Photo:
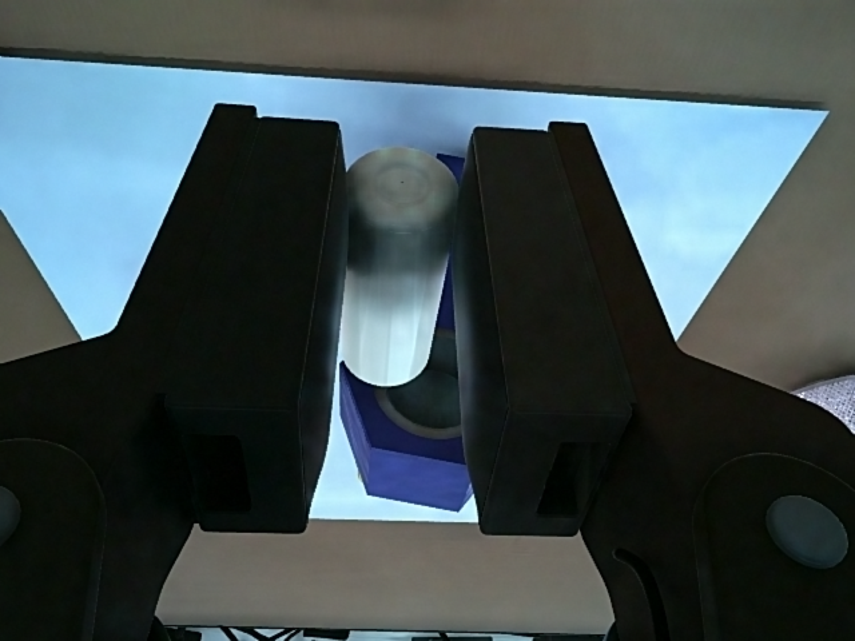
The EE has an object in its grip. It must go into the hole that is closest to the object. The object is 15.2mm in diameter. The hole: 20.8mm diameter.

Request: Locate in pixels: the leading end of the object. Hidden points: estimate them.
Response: (385, 348)

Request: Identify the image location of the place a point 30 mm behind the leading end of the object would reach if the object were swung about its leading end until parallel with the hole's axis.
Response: (396, 228)

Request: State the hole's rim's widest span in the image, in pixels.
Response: 107 px

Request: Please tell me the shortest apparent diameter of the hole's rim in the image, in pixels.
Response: 92 px

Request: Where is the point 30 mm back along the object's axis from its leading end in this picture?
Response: (397, 230)

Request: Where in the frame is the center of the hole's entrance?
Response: (436, 380)

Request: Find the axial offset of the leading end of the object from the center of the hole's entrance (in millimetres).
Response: 14.9 mm

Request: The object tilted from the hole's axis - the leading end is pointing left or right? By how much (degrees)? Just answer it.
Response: 0°

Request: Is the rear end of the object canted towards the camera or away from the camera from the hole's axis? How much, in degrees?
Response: towards, 1°

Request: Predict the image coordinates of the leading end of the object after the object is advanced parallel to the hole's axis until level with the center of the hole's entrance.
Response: (381, 391)

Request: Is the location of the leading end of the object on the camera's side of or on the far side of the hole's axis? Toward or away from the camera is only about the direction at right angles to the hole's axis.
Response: camera's side

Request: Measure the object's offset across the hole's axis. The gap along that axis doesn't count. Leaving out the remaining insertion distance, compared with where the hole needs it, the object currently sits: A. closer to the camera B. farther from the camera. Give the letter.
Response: A

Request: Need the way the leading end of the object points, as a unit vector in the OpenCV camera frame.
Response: [-0.10, 0.57, 0.82]
